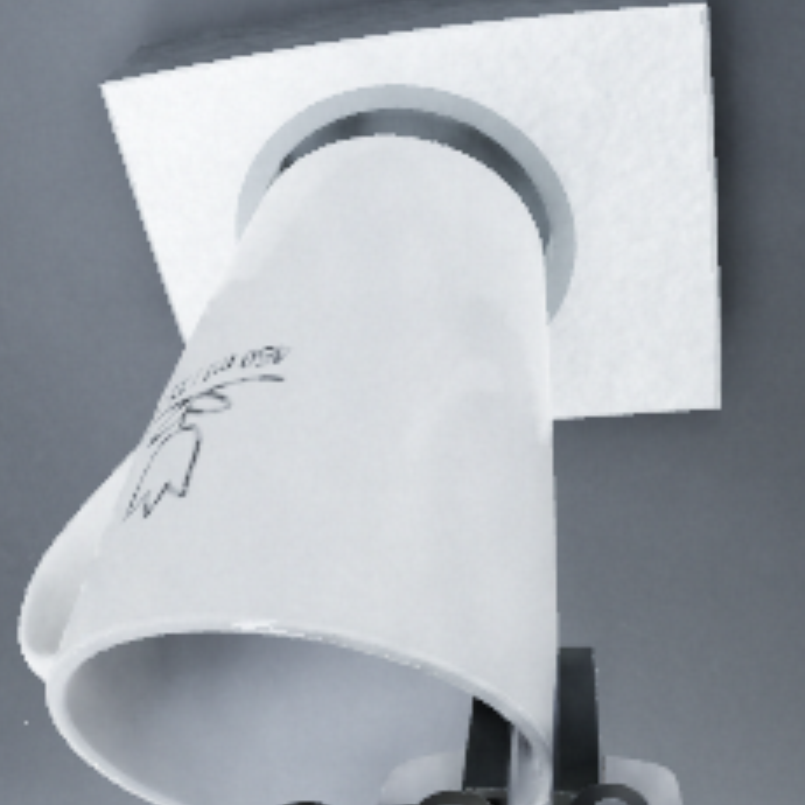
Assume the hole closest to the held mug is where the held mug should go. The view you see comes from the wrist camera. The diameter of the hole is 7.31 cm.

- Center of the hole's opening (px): (402, 245)
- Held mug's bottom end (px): (397, 255)
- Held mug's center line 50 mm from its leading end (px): (364, 410)
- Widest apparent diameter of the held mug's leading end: 291 px
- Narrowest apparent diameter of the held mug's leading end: 223 px
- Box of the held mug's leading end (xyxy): [255, 133, 542, 359]
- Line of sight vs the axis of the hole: 30°
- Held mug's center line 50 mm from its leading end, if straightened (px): (363, 378)
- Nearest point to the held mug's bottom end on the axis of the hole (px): (396, 270)
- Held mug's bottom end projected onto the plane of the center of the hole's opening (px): (403, 231)
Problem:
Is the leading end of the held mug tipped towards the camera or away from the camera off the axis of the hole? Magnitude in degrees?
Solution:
Towards, 9°
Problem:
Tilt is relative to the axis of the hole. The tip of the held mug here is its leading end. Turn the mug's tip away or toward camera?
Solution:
away
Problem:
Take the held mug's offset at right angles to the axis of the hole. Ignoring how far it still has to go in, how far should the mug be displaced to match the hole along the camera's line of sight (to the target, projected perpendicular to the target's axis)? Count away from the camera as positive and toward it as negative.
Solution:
+3.9 mm
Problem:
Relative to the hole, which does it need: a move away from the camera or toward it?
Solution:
away
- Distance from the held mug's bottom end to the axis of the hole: 4.0 mm
